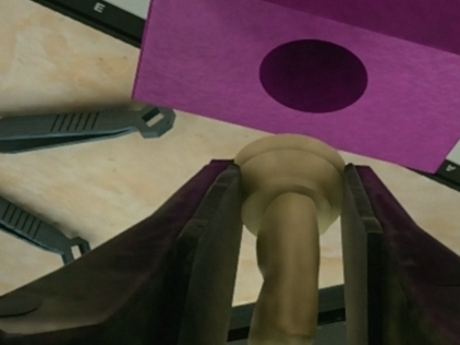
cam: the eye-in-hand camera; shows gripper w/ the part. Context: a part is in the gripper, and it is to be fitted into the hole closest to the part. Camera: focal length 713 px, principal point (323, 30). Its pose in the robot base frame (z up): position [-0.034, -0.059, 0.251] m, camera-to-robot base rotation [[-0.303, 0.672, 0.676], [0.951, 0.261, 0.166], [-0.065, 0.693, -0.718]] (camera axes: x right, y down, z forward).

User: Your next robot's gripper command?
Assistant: Swing the part's back end 3.1 deg to the left and 9.5 deg further from the camera, pivoting on its leading end. Shift the part 3.0 mm to the right and 2.1 mm further from the camera. Then guide it straight in.
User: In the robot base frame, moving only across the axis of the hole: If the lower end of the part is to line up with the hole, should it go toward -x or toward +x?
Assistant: +x
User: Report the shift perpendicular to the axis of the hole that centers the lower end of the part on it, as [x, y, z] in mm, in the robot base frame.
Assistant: [1.4, 3.4, 0.0]
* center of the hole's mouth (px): (313, 78)
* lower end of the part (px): (288, 175)
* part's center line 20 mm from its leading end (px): (285, 255)
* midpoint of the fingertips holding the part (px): (288, 158)
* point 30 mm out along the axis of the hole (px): (302, 183)
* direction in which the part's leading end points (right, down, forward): [0.00, -0.57, 0.82]
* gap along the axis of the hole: 29.9 mm
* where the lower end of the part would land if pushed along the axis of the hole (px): (301, 70)
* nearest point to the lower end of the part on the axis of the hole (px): (302, 183)
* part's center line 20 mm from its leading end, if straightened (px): (278, 264)
